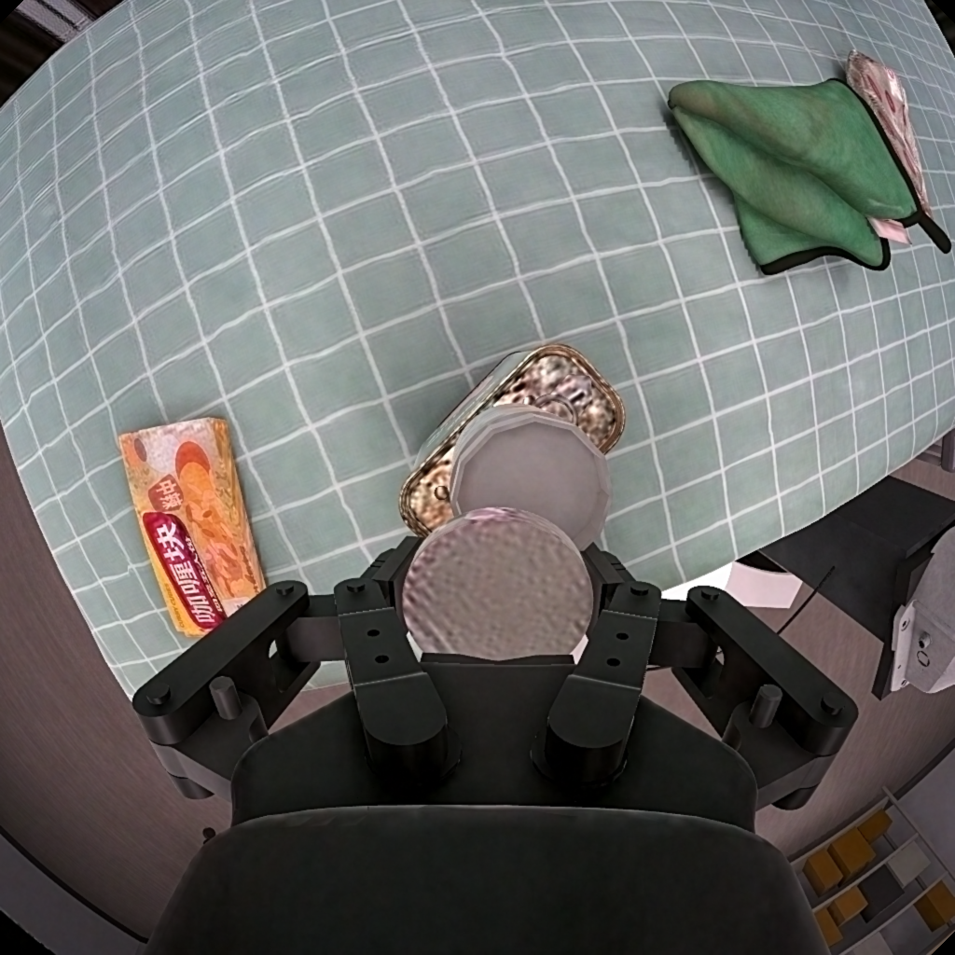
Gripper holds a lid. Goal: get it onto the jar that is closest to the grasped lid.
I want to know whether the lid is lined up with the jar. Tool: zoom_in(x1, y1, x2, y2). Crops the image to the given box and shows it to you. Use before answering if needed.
zoom_in(320, 360, 740, 780)
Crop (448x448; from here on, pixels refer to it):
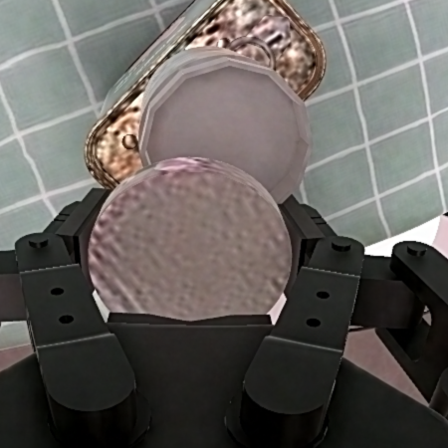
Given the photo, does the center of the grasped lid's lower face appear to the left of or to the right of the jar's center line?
Left
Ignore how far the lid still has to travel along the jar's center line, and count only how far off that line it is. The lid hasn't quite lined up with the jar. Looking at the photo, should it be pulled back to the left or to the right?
It should be pulled back to the right.
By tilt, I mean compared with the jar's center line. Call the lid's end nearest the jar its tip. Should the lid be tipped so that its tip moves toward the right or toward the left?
Its tip should move toward the left.
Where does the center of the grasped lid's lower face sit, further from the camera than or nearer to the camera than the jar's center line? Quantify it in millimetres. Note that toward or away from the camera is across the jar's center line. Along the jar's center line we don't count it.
22.2 mm further
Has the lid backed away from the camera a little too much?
Yes
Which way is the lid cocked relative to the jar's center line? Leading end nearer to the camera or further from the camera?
Further
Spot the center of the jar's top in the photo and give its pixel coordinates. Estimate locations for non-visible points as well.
[229, 149]
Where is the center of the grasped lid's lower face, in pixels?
[189, 247]
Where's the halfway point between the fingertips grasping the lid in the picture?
[190, 220]
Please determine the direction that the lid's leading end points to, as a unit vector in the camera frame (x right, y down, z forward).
[0.04, -0.25, 0.97]
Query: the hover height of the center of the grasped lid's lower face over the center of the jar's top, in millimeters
5.2
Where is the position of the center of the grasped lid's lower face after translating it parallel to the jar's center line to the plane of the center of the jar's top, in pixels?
[188, 239]
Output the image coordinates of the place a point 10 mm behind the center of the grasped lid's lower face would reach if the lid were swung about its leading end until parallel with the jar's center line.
[193, 266]
